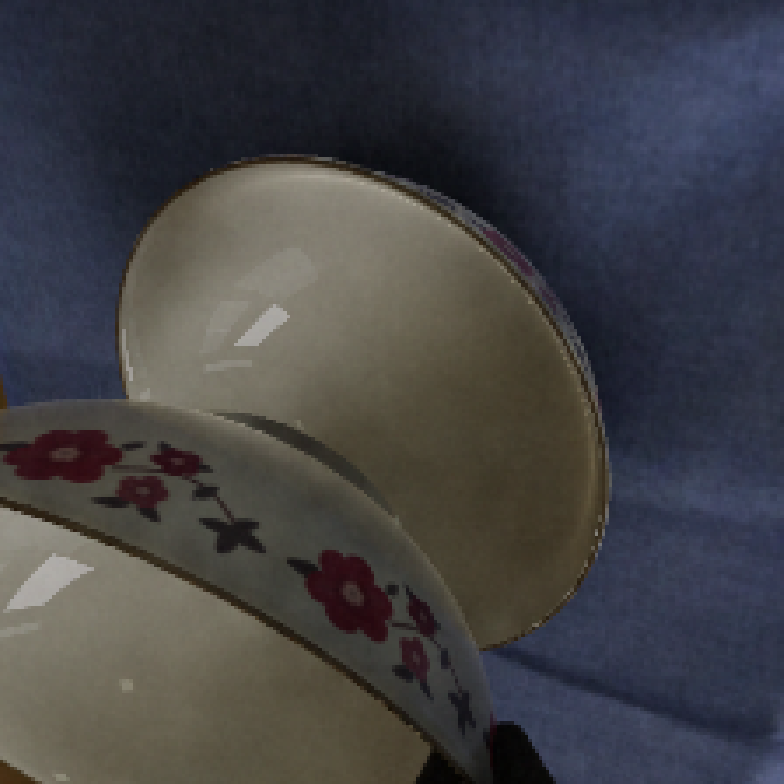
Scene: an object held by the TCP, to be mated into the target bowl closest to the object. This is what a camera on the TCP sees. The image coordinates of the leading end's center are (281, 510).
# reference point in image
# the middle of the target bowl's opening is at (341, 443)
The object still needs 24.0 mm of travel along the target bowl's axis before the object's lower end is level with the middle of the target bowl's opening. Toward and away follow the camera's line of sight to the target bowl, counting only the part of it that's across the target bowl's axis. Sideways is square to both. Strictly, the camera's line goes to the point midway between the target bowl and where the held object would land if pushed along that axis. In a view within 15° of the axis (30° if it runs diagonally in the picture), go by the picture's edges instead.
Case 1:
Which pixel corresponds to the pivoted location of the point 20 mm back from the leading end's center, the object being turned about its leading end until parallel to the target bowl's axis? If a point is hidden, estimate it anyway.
(196, 594)
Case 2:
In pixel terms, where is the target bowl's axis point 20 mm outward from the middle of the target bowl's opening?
(275, 508)
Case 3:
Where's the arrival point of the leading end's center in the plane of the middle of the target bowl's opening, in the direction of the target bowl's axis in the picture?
(362, 430)
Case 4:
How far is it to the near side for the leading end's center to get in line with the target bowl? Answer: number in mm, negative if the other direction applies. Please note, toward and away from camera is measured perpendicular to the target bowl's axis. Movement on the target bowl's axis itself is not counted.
-5
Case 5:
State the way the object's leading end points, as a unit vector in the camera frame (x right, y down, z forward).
[0.33, -0.75, 0.57]
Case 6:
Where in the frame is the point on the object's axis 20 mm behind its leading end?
(215, 622)
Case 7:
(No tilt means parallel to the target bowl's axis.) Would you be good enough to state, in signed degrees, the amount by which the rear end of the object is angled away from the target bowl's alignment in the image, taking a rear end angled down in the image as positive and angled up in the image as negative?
+13°
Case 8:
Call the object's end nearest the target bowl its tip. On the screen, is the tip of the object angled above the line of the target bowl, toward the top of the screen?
Yes
